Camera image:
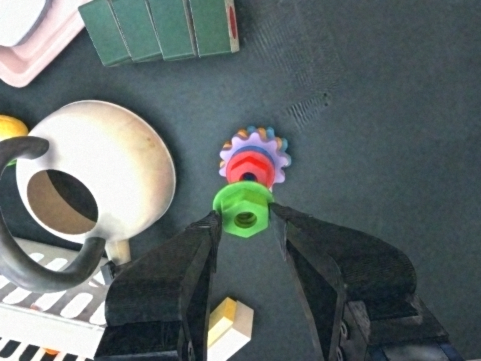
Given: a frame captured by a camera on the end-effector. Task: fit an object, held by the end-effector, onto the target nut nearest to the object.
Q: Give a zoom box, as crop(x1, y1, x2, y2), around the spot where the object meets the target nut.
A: crop(190, 150, 300, 260)
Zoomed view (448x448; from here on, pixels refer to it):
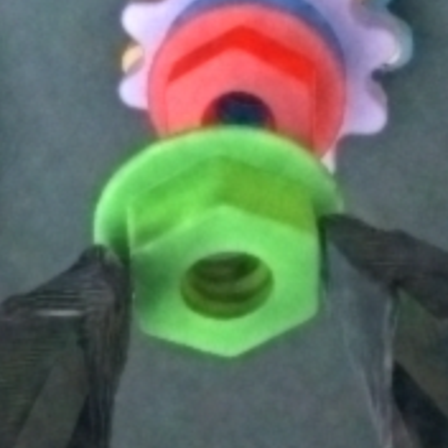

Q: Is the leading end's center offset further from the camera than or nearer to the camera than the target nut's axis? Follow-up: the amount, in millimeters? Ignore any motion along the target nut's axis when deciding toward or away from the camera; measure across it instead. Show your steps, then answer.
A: Leading end at [218, 221], target nut at [238, 127]
Gap along the axis ≈ 30.4 mm
Pushed straight on, it lands at [240, 128]
Its miss has a component of 0.5 px further from the camera
Scale that way ≈ 5.5 px/mm
Offset = 0.5 / 5.5 = 0.1 mm
=> 0.1 mm further

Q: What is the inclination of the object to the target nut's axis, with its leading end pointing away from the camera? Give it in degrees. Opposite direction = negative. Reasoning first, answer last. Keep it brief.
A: Leading end at [218, 221]
10 mm back along its center line: [225, 270]
If it were straight, that would be at [209, 259]
The difference has a component of 9.2 px further from the camera
At about 6.41 px/mm, that's 9.2 / 6.41 = 1.4 mm
Its tail end leans asin(1.4 / 10) = 8° that way, so its leading end points nearer to the camera
=> -8

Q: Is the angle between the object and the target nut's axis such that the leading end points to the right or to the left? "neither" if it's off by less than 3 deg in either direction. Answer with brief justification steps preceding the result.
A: Leading end at [218, 221]
10 mm back along its center line: [225, 270]
If it were straight, that would be at [209, 259]
The difference has a component of 18.2 px to the right
At about 7.59 px/mm, that's 18.2 / 7.59 = 2.4 mm
Its tail end leans asin(2.4 / 10) = 14° that way, so its leading end points to the left
=> left
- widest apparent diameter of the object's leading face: 248 px
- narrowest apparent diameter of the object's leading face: 187 px
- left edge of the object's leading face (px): [94, 210]
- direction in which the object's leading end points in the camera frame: [-0.08, -0.59, 0.81]
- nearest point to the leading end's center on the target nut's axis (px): [215, 219]
